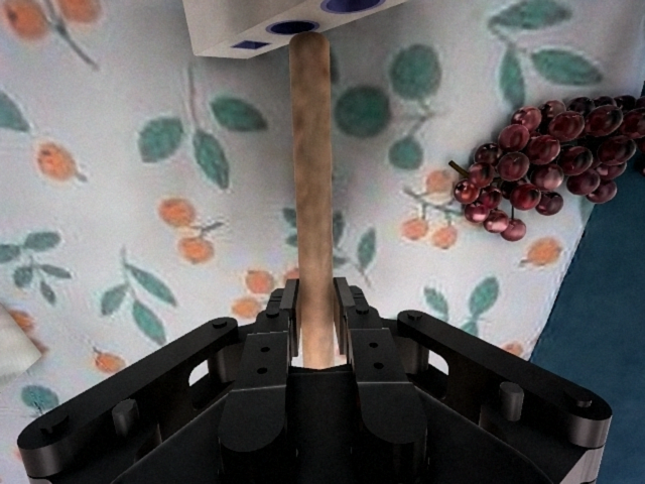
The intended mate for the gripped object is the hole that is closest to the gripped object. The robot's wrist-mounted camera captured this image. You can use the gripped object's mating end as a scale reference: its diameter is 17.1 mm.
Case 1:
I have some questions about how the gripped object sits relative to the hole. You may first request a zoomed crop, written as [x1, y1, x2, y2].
[240, 0, 440, 200]
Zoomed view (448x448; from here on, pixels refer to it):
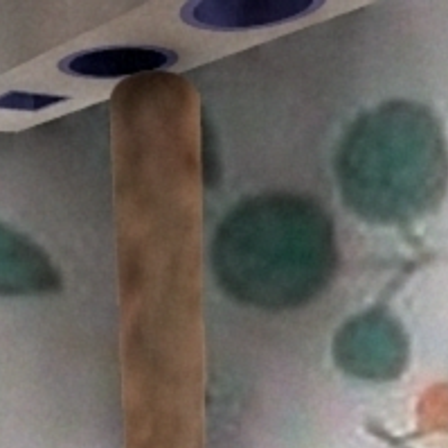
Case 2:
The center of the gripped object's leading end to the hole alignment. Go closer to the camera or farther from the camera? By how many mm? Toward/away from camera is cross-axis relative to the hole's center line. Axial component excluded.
closer, 2.1 mm
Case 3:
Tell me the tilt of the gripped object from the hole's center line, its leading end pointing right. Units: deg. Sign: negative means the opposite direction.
3
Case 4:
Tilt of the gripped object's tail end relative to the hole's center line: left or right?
left
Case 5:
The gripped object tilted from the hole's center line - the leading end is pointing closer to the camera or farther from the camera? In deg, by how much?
farther, 8°
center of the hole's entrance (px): (118, 63)
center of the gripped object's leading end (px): (154, 77)
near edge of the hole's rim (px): (115, 48)
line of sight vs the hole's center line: 77°
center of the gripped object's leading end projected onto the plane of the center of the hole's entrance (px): (152, 63)
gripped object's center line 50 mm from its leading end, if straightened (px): (175, 353)
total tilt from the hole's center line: 9°
